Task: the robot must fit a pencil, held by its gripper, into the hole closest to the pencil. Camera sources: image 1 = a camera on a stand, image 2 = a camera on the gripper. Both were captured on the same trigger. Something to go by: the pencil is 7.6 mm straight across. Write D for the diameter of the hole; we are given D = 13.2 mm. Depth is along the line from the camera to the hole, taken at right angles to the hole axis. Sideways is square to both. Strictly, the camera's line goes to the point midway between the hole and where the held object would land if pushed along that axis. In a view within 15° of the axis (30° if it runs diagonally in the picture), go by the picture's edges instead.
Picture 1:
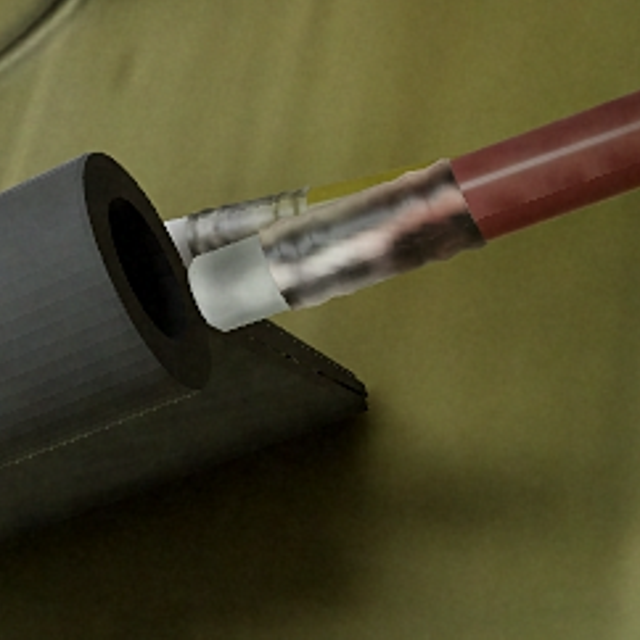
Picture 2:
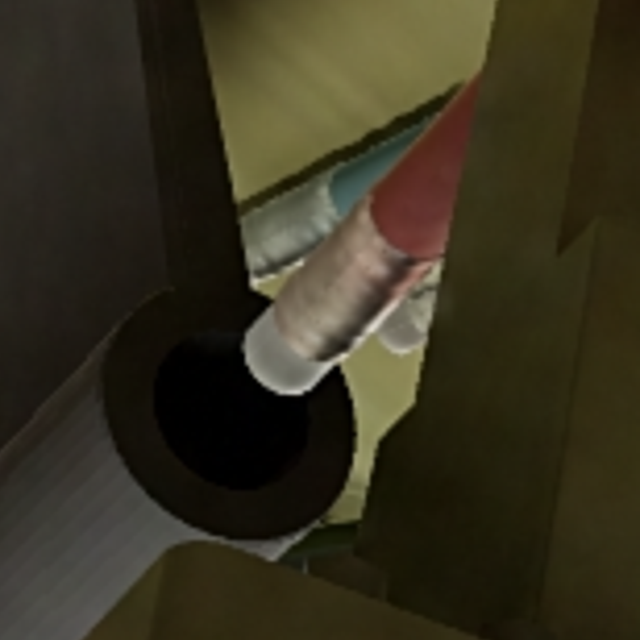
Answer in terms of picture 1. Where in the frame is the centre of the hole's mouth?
(148, 268)

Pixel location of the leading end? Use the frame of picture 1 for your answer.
(201, 297)

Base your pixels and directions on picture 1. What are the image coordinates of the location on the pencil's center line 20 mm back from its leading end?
(432, 214)

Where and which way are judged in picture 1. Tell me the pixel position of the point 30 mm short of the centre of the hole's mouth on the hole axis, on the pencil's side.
(490, 124)

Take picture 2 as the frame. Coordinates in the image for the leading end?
(277, 361)

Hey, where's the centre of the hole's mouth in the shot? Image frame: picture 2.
(232, 408)

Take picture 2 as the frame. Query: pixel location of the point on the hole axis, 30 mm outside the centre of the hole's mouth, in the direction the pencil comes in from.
(408, 241)

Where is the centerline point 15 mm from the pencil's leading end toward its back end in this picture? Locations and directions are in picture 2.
(364, 268)

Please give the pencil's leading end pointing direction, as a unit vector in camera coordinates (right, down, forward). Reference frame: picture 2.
[-0.49, 0.57, 0.66]

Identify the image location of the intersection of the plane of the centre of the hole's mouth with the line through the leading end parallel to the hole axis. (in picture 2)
(263, 374)

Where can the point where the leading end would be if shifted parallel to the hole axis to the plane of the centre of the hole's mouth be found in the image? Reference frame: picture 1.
(172, 308)

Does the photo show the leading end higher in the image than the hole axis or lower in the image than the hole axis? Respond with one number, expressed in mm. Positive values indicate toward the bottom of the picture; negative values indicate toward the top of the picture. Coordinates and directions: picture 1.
4

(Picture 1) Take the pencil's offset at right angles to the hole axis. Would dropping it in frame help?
No

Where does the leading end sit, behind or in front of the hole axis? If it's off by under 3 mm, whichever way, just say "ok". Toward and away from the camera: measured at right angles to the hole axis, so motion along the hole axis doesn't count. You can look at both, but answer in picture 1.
ok

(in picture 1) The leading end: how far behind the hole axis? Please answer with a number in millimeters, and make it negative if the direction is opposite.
2

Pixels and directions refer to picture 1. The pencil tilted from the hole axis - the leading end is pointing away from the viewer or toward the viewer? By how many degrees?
3° toward

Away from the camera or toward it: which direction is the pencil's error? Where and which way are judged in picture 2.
Away from the camera.

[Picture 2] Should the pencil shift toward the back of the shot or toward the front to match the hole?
Toward the front
